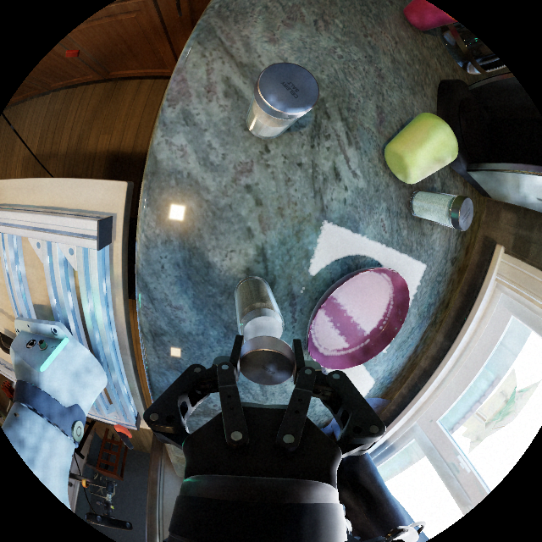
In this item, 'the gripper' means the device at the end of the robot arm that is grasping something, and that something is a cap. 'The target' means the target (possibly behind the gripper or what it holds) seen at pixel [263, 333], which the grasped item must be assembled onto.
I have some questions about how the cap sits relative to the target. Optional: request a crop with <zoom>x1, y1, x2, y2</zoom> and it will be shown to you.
<zoom>230, 280, 330, 380</zoom>
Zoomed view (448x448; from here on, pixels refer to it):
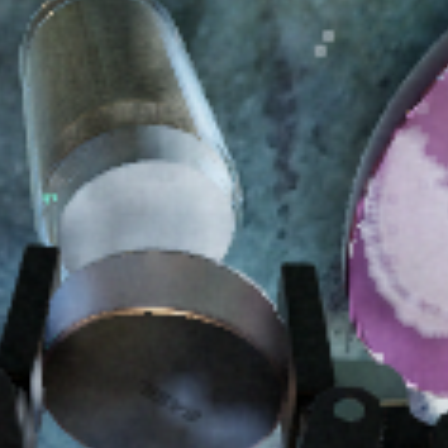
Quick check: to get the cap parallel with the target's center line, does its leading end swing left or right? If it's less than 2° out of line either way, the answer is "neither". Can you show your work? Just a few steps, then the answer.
Leading end at (164, 339)
10 mm back along its center line: (160, 376)
If it were straight, that would be at (175, 376)
The difference has a component of 14.5 px left
At about 5.63 px/mm, that's 14.5 / 5.63 = 2.6 mm
Its rear end leans asin(2.6 / 10) = 15° that way, so its leading end points right
Answer: left
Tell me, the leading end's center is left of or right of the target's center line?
left
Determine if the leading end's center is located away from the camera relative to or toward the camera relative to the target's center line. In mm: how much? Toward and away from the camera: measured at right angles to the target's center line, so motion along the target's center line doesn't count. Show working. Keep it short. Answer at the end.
Leading end at (164, 339), target at (146, 238)
Gap along the axis ≈ 23.5 mm
Pushed straight on, it lands at (143, 260)
Its miss has a component of 20.4 px away from the camera
Scale that way ≈ 3.71 px/mm
Offset = 20.4 / 3.71 = 5.5 mm
Answer: away, 5.5 mm
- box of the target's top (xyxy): [48, 157, 243, 310]
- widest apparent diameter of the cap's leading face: 240 px
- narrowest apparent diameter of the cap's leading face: 168 px
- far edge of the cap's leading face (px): (185, 417)
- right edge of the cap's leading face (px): (285, 327)
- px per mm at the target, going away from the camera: 3.8
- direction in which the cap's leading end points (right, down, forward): [0.07, -0.36, 0.93]
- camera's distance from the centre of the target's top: 19.7 cm
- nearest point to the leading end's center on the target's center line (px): (168, 316)
